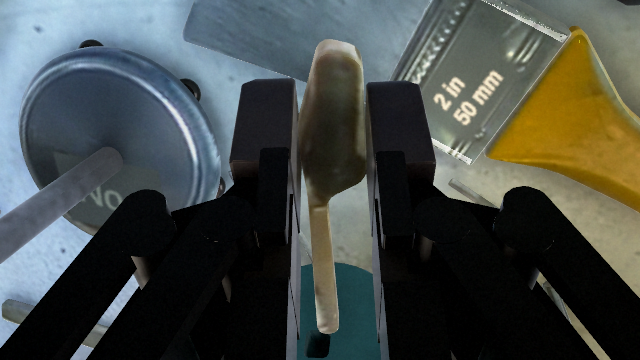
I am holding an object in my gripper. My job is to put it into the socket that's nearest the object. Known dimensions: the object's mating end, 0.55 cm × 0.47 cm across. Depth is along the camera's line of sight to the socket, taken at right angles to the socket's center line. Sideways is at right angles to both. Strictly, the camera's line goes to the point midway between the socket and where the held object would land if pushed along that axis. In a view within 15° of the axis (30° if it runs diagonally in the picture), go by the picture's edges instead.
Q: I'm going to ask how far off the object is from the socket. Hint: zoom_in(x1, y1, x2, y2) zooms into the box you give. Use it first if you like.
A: zoom_in(230, 150, 440, 360)
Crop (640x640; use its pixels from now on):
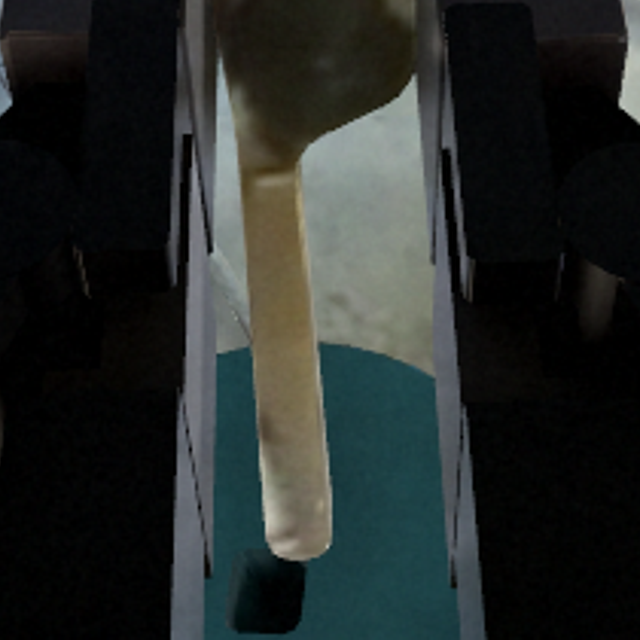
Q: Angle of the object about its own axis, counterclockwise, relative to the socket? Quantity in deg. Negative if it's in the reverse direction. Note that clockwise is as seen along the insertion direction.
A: 9
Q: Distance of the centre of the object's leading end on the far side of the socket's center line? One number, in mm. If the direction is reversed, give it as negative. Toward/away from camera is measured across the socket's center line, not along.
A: -12.4
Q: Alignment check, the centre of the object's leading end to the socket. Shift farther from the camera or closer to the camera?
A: Farther
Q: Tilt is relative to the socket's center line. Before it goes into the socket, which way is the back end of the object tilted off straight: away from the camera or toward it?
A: The back end is tilted 8° away from the camera.
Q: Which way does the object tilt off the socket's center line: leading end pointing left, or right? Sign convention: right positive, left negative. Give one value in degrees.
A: -15
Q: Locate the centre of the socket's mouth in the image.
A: (265, 590)
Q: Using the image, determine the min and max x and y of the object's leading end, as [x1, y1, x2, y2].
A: [269, 503, 331, 566]
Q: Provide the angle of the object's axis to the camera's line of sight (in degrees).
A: 38°
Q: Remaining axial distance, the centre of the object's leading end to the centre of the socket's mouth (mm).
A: 30.2 mm
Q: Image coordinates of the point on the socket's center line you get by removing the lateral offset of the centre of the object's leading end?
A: (173, 436)
